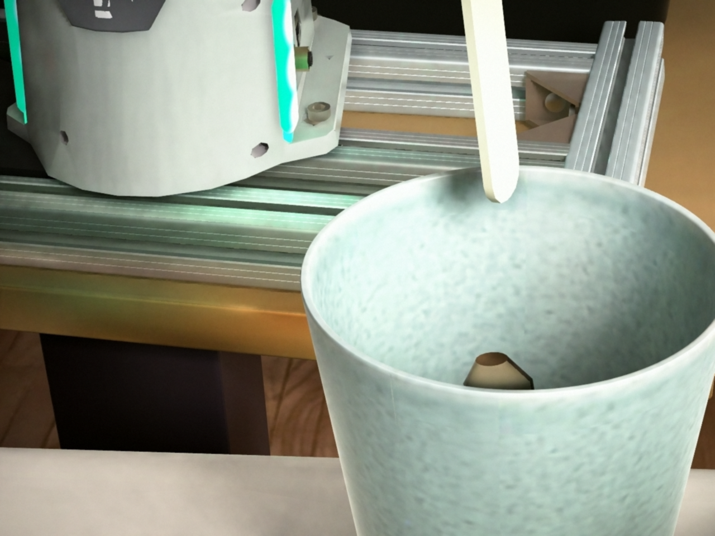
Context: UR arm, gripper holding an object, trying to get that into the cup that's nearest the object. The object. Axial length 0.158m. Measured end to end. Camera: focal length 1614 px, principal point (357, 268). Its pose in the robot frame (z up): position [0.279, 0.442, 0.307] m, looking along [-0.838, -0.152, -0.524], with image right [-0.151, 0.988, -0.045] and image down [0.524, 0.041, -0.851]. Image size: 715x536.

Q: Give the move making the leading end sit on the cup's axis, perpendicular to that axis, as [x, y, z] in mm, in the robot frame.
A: [25.9, 4.2, 0.0]
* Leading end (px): (504, 198)
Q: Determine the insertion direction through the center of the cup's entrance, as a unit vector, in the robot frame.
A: [0.00, 0.00, -1.00]
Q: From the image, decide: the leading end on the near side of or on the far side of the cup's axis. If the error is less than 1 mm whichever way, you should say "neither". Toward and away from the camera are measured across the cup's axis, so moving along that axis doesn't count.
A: Far side
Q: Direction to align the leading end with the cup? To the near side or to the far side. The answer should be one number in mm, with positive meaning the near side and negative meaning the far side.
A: 26.1
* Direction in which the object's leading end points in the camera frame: [0.14, 0.88, 0.46]
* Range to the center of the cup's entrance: 33.6 cm
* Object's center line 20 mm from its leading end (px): (494, 114)
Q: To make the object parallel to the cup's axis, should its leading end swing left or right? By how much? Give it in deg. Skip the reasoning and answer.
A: 6° left
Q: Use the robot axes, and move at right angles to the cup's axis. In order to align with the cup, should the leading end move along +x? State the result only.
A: Yes
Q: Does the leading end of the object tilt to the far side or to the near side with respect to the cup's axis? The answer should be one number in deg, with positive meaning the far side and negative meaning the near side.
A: -3
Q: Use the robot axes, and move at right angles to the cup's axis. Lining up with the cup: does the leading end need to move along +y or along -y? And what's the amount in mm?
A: 4.2 mm +y
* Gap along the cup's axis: 1.7 mm
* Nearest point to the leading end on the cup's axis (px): (515, 259)
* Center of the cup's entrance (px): (515, 267)
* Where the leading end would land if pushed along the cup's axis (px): (504, 204)
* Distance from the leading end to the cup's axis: 26.2 mm
